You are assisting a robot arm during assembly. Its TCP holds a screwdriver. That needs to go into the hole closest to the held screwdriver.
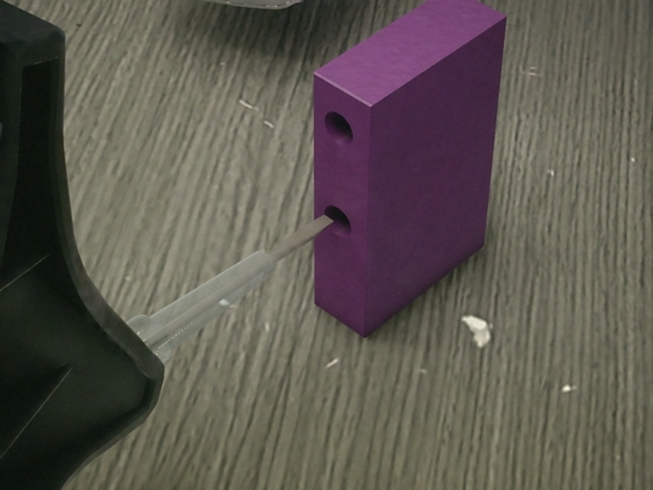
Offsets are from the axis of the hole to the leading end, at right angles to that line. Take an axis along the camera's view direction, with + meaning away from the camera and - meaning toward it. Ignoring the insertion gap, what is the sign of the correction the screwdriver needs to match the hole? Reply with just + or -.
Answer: +
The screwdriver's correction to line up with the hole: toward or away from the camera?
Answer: Away
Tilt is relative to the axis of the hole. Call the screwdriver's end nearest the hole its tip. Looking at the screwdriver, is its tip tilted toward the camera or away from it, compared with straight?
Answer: away
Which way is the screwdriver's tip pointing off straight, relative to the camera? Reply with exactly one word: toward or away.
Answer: away
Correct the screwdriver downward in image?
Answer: Yes
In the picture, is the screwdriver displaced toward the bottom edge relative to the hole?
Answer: No
